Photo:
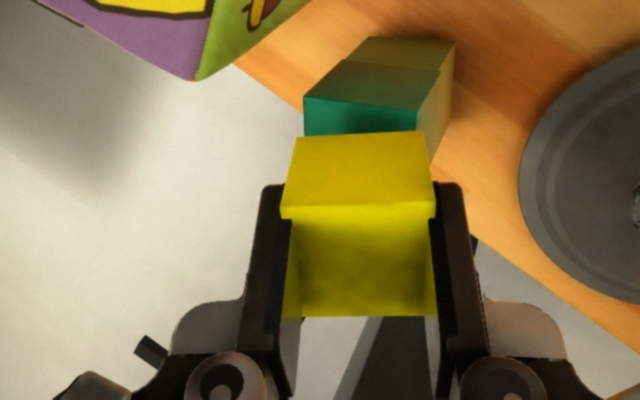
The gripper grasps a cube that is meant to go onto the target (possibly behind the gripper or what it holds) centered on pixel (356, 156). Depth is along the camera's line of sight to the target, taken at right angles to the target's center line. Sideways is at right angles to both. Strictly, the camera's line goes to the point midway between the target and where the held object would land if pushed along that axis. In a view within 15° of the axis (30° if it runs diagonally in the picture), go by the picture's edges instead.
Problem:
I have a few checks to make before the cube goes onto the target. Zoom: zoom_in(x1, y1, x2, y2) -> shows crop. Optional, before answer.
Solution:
zoom_in(240, 30, 550, 340)
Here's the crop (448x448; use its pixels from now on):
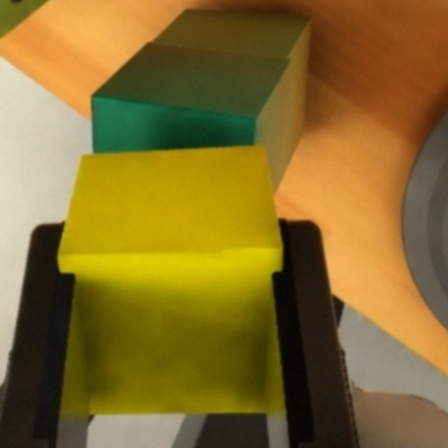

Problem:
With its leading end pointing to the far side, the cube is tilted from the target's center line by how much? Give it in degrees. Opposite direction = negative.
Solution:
8

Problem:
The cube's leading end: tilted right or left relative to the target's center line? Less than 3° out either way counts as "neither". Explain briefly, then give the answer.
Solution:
Leading end at (175,228)
20 mm back along its center line: (174,301)
If it were straight, that would be at (133,296)
The difference has a component of 37.0 px right
At about 6.81 px/mm, that's 37.0 / 6.81 = 5.4 mm
Its tail end leans asin(5.4 / 20) = 16° that way, so its leading end points left
=> Left

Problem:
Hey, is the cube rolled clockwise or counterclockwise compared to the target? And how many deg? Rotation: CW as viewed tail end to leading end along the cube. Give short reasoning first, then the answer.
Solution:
Across its leading end, its midline runs from (90,230) to (263,224)
Matched to the target, that would run from (90,225) to (262,230)
So it's rolled about 4° counterclockwise
=> 4° counterclockwise

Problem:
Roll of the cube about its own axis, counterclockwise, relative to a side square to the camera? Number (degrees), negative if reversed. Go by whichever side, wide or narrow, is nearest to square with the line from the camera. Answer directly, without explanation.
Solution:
3

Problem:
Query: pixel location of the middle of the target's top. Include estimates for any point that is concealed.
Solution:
(167,182)

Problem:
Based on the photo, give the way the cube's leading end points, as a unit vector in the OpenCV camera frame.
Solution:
[0.07, -0.56, 0.83]

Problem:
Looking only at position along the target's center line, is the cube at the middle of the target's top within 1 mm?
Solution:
No

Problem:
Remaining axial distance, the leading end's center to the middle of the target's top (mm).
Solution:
10.4 mm

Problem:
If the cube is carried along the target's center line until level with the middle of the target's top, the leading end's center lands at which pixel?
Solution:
(194,198)

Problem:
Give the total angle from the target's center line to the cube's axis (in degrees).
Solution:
18
